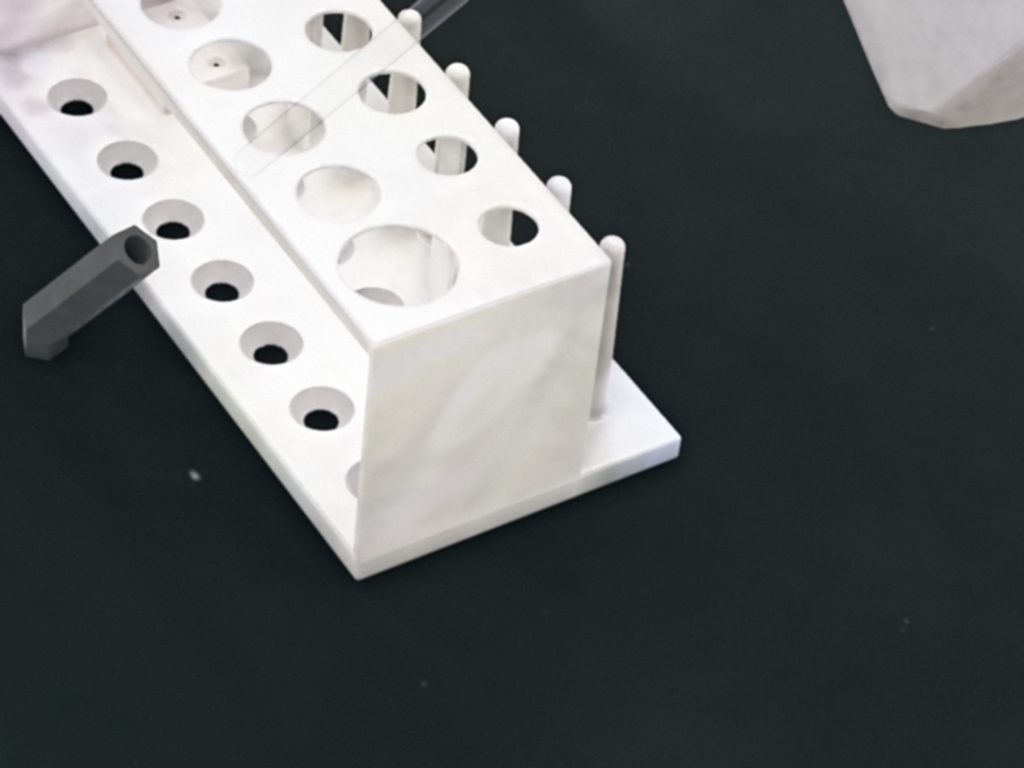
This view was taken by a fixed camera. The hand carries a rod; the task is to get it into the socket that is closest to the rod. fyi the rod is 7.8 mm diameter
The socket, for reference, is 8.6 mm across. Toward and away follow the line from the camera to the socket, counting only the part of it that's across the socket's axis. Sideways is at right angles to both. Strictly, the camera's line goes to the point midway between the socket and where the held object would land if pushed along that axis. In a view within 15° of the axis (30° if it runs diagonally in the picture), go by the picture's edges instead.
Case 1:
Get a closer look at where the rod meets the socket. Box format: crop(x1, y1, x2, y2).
crop(60, 70, 300, 310)
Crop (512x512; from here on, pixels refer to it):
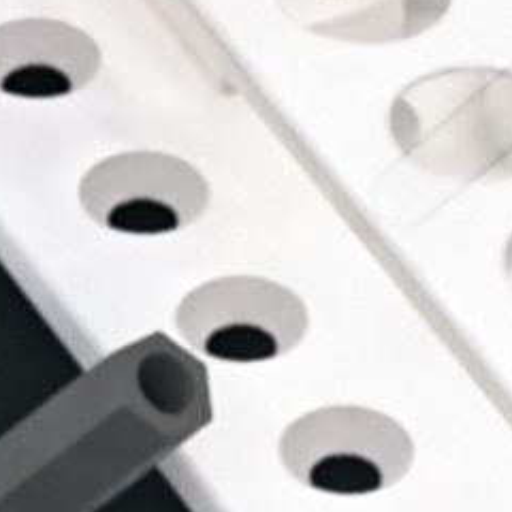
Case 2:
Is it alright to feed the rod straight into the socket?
Yes. It's lined up and straight, so slide it straight in.
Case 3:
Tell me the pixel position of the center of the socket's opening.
(166, 383)
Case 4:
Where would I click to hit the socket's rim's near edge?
(145, 399)
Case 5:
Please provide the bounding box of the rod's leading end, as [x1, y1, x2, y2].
[365, 182, 414, 234]
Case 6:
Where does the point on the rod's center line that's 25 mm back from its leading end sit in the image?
(500, 115)
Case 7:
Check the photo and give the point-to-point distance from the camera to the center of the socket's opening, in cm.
100.5 cm
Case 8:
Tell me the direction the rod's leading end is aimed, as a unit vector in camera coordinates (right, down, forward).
[-0.57, 0.39, 0.72]
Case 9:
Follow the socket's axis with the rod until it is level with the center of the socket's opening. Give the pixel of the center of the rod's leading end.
(165, 380)
